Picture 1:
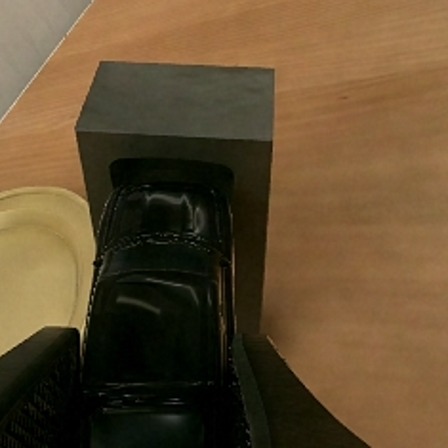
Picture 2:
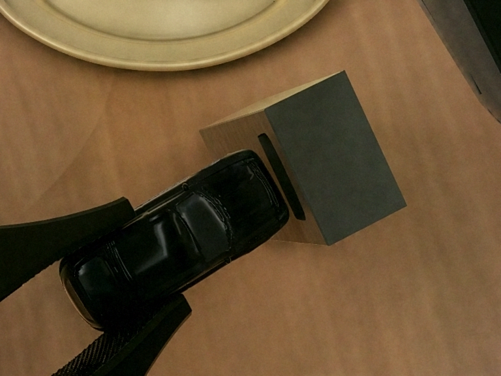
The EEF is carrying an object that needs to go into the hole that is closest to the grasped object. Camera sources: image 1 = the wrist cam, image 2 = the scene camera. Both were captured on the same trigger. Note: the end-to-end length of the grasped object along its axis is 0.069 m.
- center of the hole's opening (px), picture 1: (171, 180)
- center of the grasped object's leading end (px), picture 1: (169, 187)
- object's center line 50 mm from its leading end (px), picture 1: (155, 417)
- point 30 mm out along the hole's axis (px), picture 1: (151, 289)
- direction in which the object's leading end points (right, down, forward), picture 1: [0.00, -0.70, 0.71]
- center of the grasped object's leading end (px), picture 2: (274, 180)
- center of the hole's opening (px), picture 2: (282, 177)
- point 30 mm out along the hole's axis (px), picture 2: (192, 221)
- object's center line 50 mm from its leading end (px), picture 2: (127, 267)
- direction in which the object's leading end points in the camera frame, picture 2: [0.86, -0.51, 0.10]
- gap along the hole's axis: 2.8 mm
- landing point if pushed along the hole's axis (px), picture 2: (282, 176)
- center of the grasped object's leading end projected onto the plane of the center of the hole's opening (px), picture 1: (171, 178)

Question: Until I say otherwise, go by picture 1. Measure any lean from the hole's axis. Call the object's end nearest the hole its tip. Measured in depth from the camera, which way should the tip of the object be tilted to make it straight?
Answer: Away from the camera

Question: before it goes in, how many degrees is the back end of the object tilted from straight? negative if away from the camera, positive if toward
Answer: -5.4°

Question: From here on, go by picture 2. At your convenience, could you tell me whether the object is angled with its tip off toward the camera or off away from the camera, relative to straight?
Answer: Toward

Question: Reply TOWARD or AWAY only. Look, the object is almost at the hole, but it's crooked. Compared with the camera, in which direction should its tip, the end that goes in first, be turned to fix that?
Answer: AWAY
